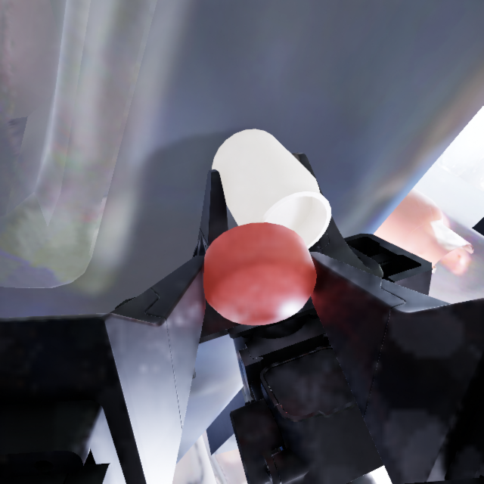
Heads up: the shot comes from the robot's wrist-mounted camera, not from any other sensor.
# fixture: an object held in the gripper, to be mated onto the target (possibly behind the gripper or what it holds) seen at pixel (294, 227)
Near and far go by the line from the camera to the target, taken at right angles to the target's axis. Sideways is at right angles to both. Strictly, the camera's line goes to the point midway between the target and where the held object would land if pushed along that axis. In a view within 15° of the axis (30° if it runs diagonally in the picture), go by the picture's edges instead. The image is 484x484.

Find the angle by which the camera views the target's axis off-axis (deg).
48
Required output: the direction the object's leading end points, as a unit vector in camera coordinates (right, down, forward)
[-0.07, -0.66, 0.75]
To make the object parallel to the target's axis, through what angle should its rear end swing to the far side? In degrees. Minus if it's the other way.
+7
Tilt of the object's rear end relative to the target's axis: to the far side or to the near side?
Near side
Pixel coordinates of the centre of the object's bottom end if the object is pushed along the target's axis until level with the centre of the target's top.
(250, 252)
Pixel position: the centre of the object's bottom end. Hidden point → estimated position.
(256, 264)
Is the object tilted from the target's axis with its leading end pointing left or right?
Right
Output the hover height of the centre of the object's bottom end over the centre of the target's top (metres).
0.007
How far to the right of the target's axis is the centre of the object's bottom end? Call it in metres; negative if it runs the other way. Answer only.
-0.021
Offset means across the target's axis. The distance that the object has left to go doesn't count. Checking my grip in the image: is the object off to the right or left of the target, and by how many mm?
Left, 21 mm
